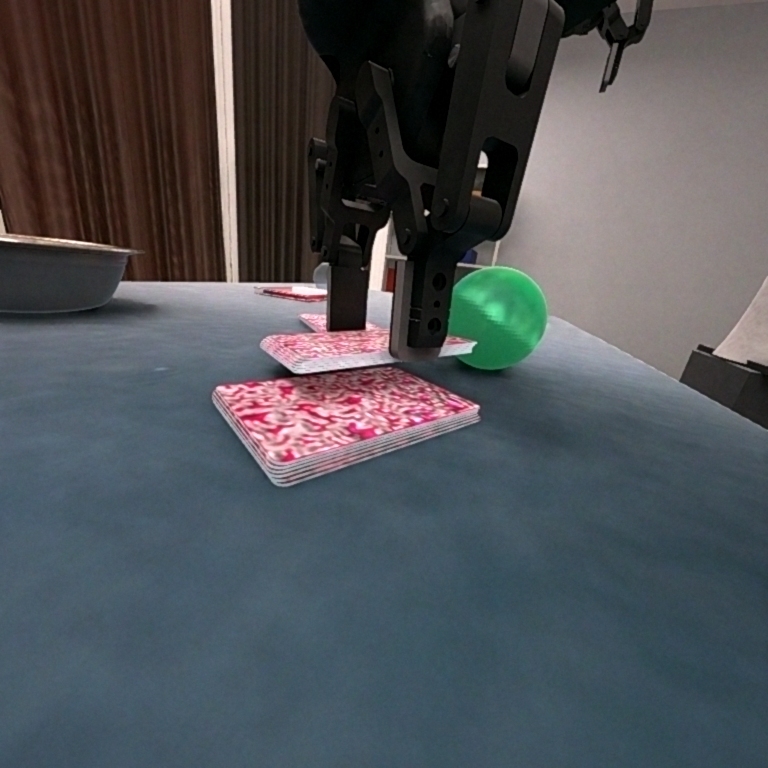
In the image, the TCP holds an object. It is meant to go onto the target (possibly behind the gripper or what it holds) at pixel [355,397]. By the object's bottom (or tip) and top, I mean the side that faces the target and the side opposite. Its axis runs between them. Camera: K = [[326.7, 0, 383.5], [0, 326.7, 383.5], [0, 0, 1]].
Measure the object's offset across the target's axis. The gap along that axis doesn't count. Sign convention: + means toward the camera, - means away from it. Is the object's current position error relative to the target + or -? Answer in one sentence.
The error is -.

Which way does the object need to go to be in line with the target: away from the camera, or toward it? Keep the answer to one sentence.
It needs to go toward the camera.

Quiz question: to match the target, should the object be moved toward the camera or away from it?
Toward it

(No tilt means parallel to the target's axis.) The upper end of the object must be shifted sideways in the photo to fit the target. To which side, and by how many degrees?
Right, 5°

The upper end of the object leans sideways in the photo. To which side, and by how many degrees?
Left, 5°

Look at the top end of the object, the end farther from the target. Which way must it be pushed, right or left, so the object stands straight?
Right

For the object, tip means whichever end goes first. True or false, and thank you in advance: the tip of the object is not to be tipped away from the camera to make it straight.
False

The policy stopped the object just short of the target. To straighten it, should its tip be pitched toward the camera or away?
Its tip should be pitched away from the camera.

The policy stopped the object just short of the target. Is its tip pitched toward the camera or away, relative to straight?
Its tip is pitched toward the camera.

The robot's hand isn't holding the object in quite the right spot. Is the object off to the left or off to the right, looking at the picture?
It's off to the right.
